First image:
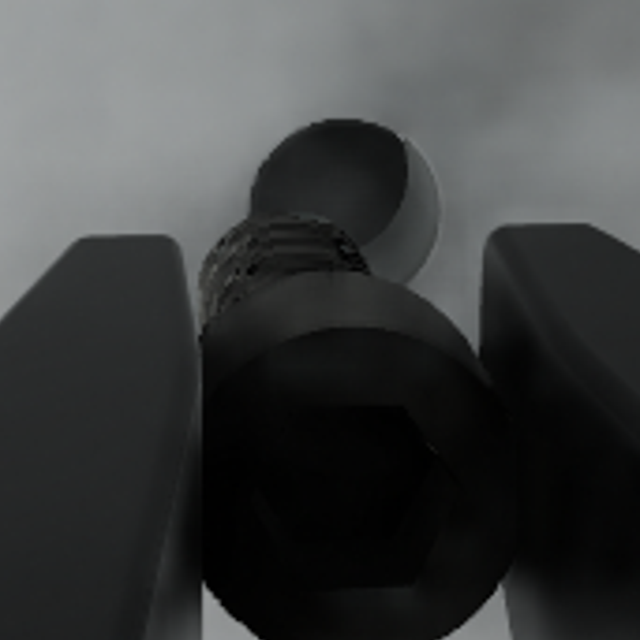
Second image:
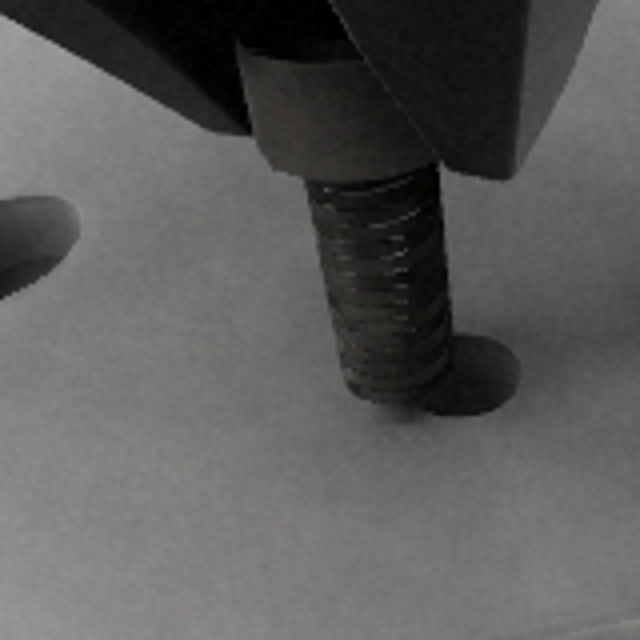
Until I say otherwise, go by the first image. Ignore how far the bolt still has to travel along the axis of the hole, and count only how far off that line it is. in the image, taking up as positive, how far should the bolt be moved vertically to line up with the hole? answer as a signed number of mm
+3 mm

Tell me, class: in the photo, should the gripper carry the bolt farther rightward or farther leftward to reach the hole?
It should carry it farther rightward.

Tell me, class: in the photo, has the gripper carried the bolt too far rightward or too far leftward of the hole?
It has carried it too far leftward.

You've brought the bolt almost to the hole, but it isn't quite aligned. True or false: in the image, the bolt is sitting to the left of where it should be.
True
